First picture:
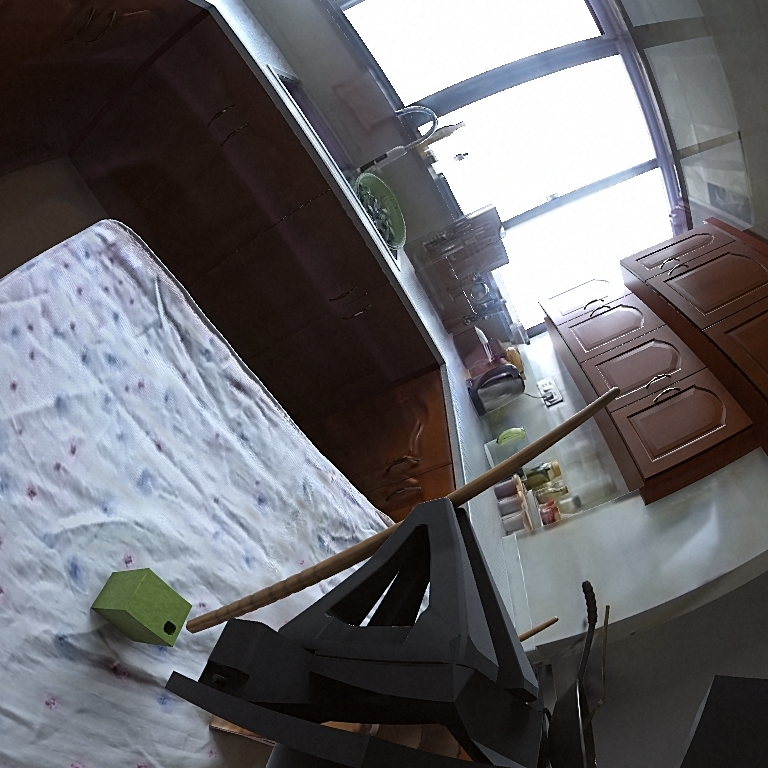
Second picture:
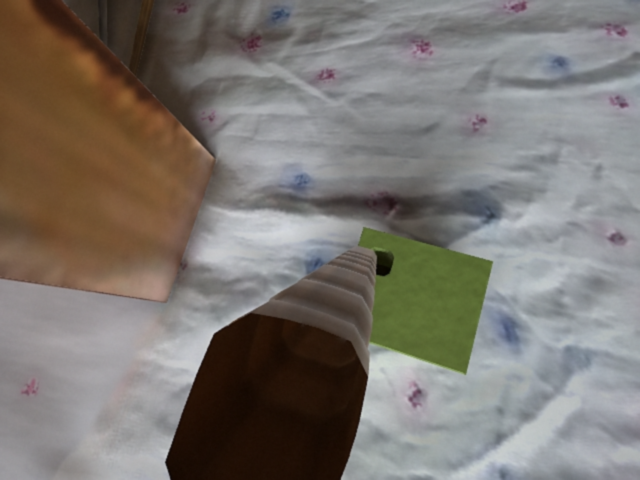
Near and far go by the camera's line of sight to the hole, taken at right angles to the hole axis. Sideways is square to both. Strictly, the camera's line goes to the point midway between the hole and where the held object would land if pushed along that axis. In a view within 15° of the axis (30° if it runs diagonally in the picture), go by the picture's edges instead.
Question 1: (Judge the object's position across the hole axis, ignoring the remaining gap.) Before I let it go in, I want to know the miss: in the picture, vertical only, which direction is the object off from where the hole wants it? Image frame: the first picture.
Up
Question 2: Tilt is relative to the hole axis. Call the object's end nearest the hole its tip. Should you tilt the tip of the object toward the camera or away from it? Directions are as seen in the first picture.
away
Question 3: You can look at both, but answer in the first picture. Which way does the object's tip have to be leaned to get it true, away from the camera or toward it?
Away
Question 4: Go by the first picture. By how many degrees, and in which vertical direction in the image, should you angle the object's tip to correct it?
14° up
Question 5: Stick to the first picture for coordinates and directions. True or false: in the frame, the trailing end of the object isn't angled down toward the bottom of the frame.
True
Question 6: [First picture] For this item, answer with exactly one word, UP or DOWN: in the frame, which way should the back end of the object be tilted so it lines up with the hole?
DOWN
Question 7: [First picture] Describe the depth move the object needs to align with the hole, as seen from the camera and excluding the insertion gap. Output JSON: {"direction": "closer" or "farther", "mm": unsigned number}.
{"direction": "closer", "mm": 4.8}
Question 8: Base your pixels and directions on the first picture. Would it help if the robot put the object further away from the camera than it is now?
No
